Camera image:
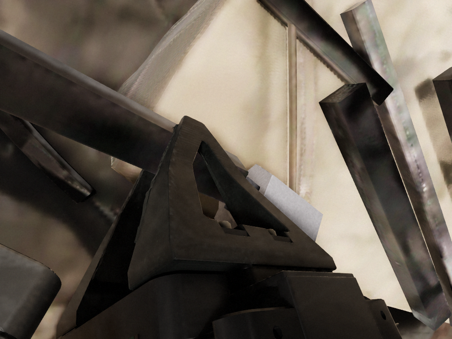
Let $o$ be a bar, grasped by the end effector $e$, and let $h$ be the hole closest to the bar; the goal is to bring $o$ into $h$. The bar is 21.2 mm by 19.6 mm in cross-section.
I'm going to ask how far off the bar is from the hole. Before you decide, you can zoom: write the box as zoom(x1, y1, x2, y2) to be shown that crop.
zoom(140, 100, 330, 290)
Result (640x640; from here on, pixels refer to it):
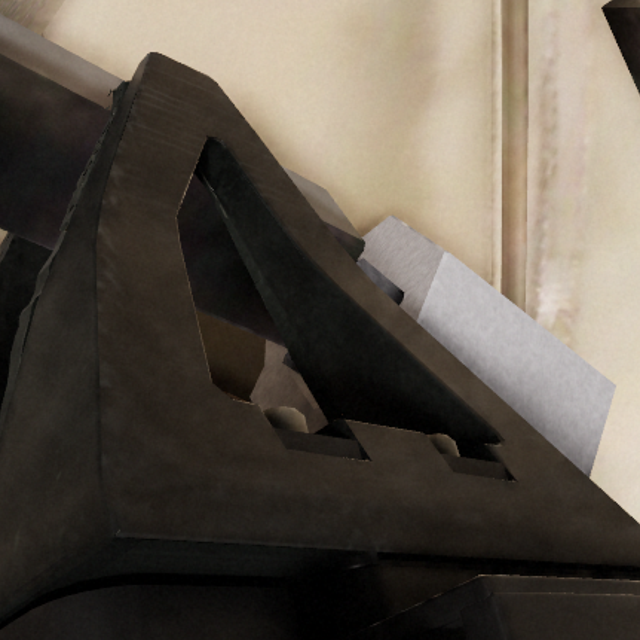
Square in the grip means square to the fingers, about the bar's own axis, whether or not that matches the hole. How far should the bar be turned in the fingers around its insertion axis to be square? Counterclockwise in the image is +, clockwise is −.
-23°
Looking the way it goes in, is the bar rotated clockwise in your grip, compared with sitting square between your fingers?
No
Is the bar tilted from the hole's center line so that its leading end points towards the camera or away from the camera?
away
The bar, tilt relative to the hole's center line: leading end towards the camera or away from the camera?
away
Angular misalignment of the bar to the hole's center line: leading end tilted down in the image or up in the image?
up
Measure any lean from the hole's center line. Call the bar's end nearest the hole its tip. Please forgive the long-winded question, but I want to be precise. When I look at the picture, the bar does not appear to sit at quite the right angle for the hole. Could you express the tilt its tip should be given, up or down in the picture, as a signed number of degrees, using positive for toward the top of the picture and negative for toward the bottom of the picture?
-9°
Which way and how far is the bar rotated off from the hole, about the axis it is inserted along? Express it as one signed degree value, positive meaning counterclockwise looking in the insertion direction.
-10°
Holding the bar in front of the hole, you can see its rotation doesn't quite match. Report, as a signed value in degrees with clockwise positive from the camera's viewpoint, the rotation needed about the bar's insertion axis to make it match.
-10 degrees
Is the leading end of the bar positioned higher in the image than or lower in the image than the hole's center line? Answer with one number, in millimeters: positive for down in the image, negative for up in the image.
-5
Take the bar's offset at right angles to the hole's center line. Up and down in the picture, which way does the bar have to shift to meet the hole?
Down
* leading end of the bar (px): (306, 266)
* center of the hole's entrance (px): (340, 329)
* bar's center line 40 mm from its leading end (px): (91, 163)
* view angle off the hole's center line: 63 deg
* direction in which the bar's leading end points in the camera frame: [0.77, 0.38, 0.52]
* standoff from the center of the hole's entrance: 12 mm
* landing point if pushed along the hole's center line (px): (358, 304)
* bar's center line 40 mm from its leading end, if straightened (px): (104, 118)
